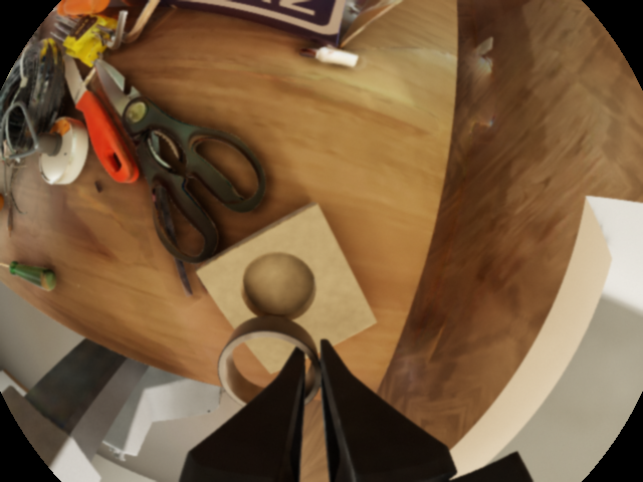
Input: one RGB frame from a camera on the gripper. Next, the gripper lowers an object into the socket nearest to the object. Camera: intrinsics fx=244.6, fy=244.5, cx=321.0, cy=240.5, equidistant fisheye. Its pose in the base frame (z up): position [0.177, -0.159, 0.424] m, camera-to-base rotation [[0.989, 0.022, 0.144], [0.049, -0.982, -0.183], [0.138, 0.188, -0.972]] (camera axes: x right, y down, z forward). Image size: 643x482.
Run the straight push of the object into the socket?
Not yet. Swing the object's rear end 8° to the far side, pivoting on its leading end. Move the object 1 mm right and 21 mm to the near side. Then slide it straight in.

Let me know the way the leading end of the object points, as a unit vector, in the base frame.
[0.02, -0.15, -0.99]

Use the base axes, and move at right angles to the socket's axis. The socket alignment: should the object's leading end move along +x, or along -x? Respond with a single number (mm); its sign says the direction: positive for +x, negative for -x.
3

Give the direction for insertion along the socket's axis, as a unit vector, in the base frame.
[0.00, 0.00, -1.00]

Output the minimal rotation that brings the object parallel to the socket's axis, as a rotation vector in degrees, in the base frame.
[9, 1, 0]

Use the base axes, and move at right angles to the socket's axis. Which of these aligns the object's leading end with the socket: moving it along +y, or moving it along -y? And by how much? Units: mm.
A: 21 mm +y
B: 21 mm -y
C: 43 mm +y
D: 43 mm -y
A
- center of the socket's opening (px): (278, 289)
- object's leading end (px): (271, 357)
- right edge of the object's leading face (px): (317, 360)
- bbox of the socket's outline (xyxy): [240, 252, 316, 322]
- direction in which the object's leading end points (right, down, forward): [-0.13, -0.04, 0.99]
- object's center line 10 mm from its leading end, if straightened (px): (270, 370)
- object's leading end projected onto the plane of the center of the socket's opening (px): (274, 320)
